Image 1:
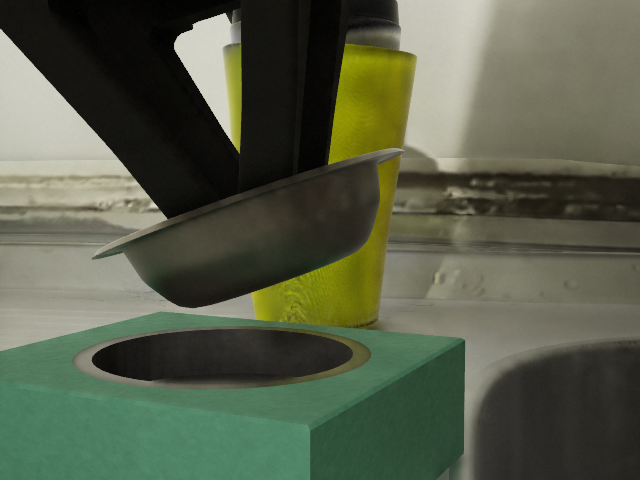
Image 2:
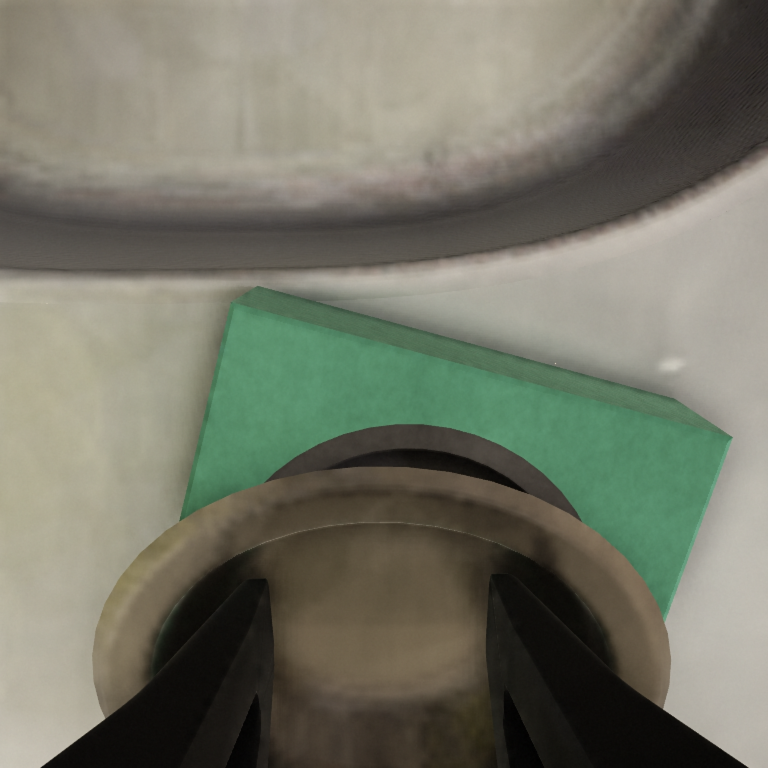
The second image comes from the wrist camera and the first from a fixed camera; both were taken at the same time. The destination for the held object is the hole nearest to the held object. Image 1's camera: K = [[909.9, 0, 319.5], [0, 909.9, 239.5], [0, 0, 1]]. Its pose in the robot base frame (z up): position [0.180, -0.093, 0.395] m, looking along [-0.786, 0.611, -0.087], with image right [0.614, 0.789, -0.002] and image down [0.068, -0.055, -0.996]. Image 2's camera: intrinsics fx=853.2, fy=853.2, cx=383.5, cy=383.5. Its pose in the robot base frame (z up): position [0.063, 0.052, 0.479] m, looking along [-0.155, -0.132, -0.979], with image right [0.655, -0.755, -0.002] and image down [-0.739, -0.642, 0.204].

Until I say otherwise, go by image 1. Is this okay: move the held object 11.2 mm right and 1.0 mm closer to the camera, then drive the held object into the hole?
Not yet. That move goes the wrong way. Tilt the held object's tail end 19° right and 6° closer to the camera, pivoting on its leading end. Shift the held object 11.2 mm left and 1.0 mm closer to the camera. Then slide it straight in.
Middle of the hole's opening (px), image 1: (224, 352)
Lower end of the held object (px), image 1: (276, 280)
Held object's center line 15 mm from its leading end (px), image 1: (253, 213)
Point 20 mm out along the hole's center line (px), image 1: (223, 259)
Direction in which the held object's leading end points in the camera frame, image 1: [0.33, 0.94, 0.02]
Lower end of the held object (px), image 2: (382, 595)
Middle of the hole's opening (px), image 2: (407, 614)
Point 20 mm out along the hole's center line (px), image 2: (411, 683)
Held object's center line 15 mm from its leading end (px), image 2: (381, 683)
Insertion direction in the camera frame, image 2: [0.00, -0.20, 0.98]
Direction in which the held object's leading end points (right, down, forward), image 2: [0.00, -0.52, 0.86]
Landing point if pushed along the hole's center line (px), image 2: (382, 551)
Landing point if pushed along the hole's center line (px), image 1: (277, 350)
